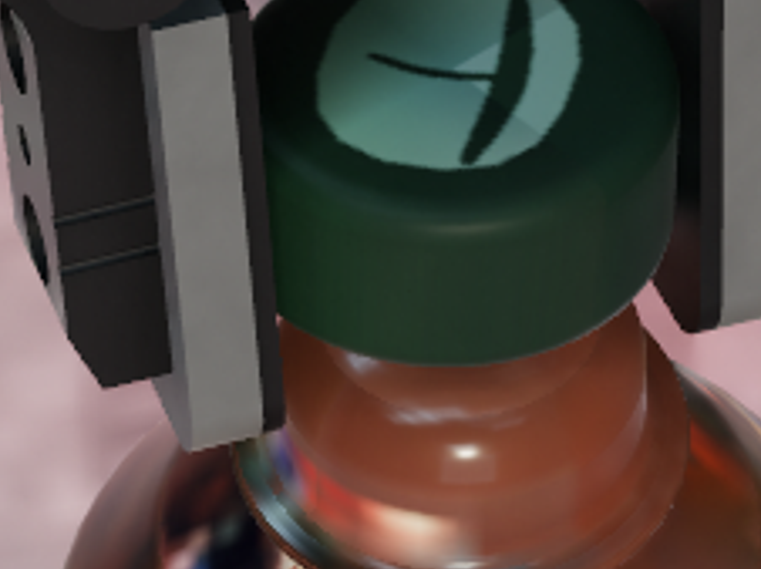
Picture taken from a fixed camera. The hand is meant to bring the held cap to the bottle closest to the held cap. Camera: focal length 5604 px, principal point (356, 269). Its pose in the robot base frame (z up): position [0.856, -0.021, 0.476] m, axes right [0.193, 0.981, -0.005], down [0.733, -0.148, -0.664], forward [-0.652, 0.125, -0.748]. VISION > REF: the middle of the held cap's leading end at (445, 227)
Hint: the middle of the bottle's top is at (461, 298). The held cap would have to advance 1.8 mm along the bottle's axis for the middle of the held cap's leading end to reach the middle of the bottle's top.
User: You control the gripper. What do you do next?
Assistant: Tilt the held cap's top 2° nearer to the camera, pivoting on its leading end. Shift the held cap 5.0 mm nearer to the camera. Then slide it straight on.
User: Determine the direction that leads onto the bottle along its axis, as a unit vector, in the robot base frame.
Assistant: [0.00, 0.00, -1.00]
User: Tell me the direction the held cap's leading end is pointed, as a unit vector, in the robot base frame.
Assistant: [0.04, 0.00, -1.00]
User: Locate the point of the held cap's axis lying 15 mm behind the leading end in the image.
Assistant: (446, 72)
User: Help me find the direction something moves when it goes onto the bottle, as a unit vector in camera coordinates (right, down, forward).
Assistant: [0.00, 0.66, 0.75]
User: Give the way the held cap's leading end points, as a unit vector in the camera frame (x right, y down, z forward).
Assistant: [0.01, 0.69, 0.72]
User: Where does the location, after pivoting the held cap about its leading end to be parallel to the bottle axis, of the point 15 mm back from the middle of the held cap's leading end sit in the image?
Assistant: (447, 78)
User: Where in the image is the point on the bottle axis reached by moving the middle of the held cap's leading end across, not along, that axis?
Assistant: (462, 281)
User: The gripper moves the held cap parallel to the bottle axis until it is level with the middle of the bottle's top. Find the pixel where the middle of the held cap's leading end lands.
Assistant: (445, 244)
